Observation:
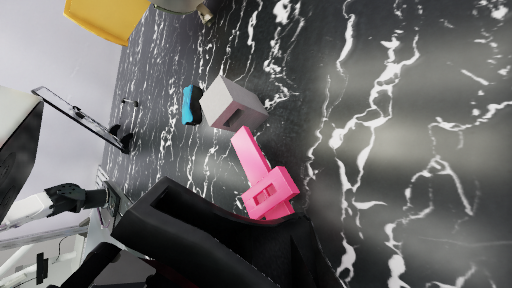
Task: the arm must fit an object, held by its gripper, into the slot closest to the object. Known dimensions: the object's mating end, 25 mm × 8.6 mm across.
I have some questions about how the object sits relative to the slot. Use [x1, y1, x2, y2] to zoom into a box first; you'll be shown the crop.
[160, 70, 310, 220]
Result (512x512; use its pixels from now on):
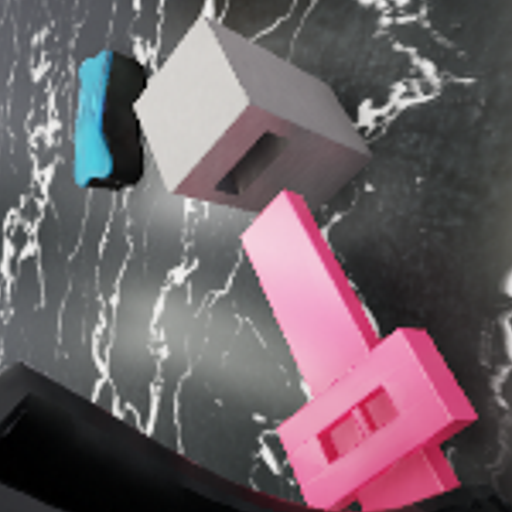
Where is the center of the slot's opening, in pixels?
[252, 165]
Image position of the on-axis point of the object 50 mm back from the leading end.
[329, 336]
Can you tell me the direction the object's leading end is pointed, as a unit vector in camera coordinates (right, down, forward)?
[-0.41, -0.76, 0.50]
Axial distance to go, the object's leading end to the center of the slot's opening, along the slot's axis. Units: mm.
15.4 mm
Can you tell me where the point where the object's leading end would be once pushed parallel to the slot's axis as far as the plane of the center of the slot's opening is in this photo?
[253, 182]
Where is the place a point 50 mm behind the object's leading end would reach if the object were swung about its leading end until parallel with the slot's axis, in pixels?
[331, 341]
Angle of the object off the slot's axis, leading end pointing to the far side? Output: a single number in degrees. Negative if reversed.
5.1
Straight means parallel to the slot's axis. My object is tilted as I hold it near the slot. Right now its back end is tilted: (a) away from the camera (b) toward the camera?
b
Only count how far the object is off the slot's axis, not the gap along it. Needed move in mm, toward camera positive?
9.4 mm
